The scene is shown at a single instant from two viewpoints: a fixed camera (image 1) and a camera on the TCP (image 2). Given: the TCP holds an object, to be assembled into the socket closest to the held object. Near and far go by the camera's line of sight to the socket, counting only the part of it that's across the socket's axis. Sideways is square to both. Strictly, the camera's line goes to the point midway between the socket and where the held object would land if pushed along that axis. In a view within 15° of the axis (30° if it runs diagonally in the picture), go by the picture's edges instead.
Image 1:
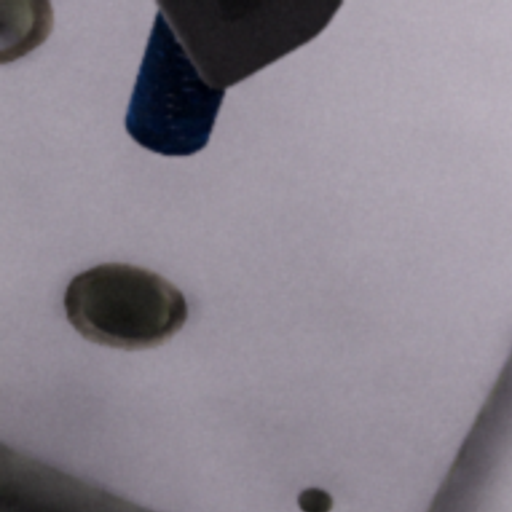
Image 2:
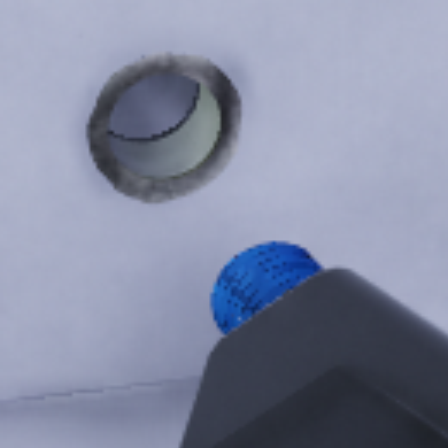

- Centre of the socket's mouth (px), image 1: [125, 305]
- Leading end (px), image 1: [166, 128]
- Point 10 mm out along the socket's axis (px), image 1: [137, 244]
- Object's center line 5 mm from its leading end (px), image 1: [178, 92]
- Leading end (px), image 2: [265, 292]
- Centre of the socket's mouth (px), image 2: [165, 127]
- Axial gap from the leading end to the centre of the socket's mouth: 2.89 cm
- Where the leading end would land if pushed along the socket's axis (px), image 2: [179, 141]
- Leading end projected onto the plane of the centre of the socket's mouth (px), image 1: [129, 317]
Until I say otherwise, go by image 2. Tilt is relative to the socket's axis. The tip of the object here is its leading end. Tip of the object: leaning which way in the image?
Left
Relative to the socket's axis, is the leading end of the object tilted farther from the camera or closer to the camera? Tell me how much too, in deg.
1° farther
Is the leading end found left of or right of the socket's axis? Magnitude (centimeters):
0.04 cm right
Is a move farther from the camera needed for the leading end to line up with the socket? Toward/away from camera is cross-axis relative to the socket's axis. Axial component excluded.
No
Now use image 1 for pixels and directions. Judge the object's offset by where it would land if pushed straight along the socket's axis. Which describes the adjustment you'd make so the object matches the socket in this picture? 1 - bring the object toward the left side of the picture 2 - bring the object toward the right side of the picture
1
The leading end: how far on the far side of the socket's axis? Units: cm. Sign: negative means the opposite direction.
-0.16
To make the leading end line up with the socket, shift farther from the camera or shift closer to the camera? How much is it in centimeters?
0.16 cm farther
